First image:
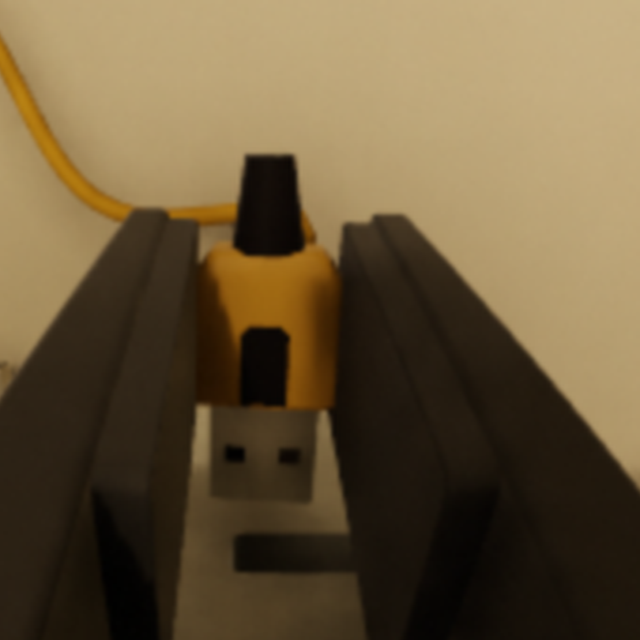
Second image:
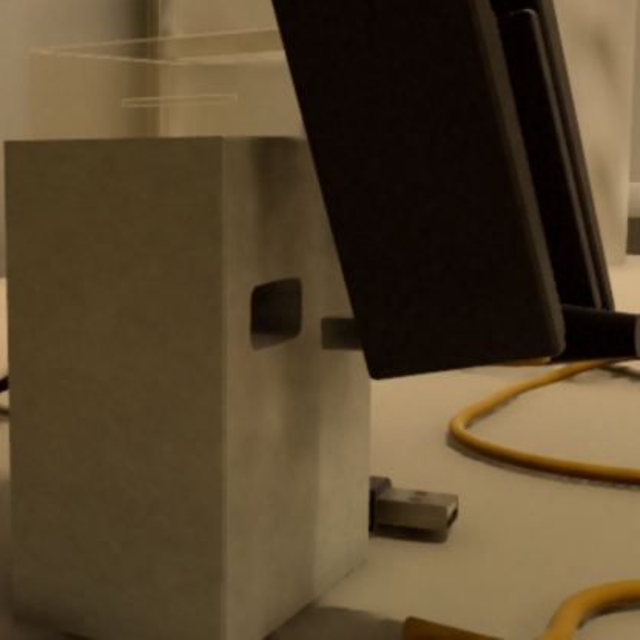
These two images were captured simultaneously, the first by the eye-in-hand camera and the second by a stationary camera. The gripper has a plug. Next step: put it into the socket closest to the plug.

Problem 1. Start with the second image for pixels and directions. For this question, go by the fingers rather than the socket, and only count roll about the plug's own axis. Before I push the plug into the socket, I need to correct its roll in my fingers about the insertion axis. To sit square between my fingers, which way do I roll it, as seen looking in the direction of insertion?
Counterclockwise
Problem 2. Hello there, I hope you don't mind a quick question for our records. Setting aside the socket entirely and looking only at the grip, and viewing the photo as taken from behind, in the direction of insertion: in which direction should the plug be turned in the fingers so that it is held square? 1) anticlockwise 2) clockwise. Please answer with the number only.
1
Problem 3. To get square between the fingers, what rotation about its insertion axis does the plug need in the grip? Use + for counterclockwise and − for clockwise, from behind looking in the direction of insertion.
6°
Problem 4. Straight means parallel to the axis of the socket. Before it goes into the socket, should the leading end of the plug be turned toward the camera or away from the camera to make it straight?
toward
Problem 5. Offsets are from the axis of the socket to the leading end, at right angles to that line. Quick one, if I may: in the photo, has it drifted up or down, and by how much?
Down, 1.9 mm
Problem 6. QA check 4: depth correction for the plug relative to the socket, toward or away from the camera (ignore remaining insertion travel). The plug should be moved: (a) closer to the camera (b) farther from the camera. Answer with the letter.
a
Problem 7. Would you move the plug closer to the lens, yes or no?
Yes
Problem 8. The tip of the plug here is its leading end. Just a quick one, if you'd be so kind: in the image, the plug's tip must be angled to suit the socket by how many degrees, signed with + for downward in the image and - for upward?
-3°
